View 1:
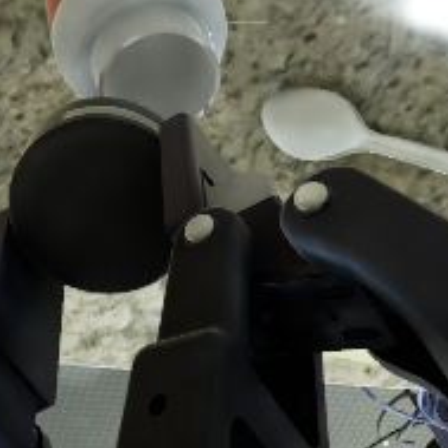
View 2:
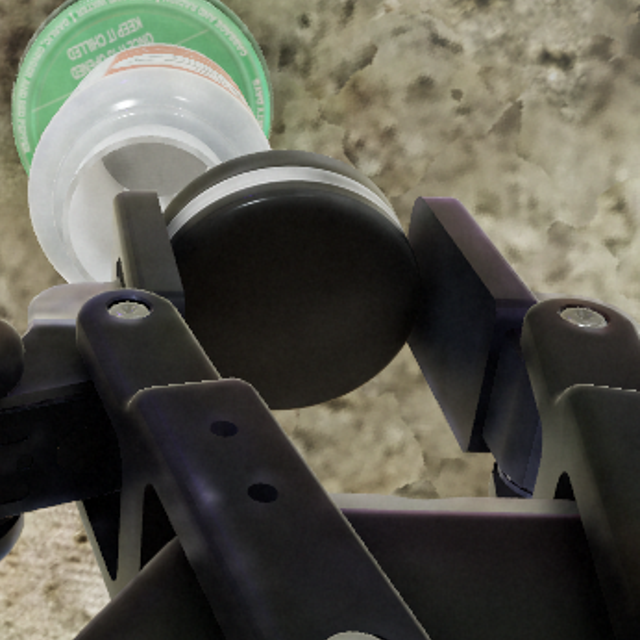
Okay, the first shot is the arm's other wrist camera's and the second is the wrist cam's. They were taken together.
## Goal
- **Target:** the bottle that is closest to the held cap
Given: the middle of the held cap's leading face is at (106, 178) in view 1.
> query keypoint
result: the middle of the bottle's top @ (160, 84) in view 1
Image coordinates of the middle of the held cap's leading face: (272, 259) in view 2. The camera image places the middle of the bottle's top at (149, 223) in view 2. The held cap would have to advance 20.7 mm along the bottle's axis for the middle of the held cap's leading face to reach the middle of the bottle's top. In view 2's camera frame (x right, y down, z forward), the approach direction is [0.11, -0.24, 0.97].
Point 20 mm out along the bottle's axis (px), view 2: (147, 251)
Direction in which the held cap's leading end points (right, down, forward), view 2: [0.03, -0.53, 0.85]
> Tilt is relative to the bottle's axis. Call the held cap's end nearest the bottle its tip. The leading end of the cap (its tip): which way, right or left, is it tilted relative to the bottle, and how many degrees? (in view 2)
Left, 4°
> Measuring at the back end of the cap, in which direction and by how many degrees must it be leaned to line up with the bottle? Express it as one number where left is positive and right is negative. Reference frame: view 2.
+4°
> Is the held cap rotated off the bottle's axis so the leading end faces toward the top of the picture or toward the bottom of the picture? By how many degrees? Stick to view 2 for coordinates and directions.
Up, 18 degrees
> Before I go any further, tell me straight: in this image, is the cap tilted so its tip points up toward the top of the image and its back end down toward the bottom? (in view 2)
Yes
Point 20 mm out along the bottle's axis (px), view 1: (179, 131)
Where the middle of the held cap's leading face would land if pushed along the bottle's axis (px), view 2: (261, 229)
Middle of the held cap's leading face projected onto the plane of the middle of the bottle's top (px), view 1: (94, 124)
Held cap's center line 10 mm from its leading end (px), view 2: (281, 295)
